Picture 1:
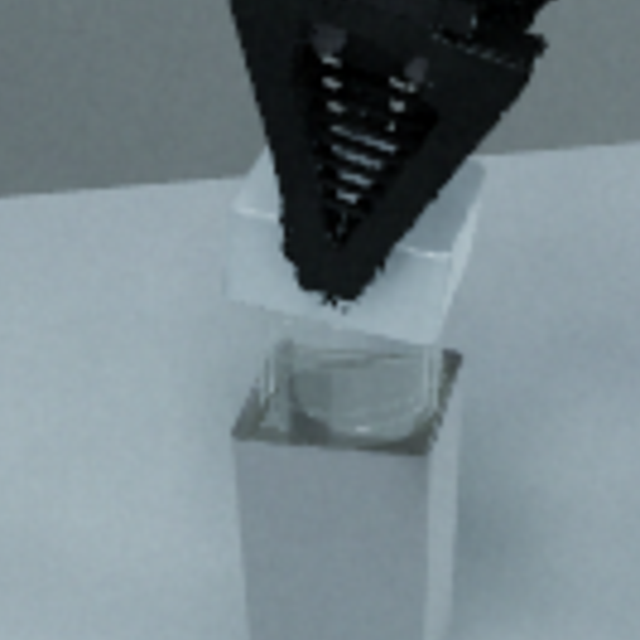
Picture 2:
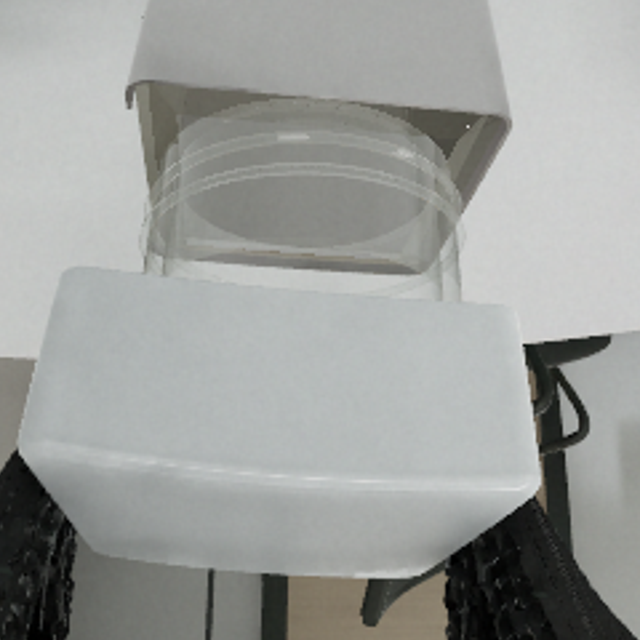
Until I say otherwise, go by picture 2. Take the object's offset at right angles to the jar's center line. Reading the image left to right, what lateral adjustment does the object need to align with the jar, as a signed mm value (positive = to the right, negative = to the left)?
+3.5 mm
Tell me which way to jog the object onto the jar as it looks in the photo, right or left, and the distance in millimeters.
Right, 3.5 millimeters
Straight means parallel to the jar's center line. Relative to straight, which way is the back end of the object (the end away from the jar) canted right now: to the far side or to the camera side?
Camera side
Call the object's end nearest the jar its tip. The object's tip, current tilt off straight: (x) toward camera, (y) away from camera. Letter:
y
